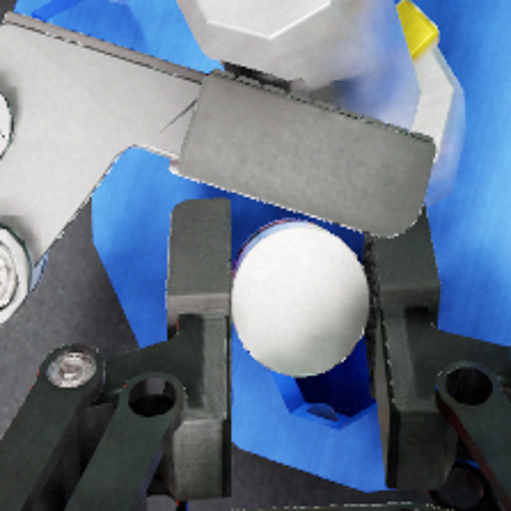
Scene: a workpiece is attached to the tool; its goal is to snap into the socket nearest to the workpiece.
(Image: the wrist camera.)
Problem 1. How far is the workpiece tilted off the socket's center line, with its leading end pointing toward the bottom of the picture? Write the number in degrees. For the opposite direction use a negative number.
-4
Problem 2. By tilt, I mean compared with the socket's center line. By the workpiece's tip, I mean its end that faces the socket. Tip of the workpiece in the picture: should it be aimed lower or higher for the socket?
lower
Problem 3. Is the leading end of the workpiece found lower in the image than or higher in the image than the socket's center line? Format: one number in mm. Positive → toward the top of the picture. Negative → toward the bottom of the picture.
10.8
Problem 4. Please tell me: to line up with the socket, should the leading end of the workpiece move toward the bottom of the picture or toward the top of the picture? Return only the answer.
down
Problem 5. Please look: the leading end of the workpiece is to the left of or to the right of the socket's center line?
left
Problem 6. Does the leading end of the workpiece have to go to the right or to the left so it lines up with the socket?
right
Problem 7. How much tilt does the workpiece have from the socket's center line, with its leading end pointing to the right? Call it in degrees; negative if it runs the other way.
-10
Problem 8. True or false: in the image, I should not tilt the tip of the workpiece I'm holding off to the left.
True
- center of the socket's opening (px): (331, 356)
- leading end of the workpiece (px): (290, 281)
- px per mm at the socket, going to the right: 6.5
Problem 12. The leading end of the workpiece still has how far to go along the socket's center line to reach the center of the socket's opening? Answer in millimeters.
Unclear from nearly end-on: about 0 to 20 mm. A side view would help.
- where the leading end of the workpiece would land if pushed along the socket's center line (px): (295, 280)
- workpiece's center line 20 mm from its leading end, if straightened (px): (270, 281)
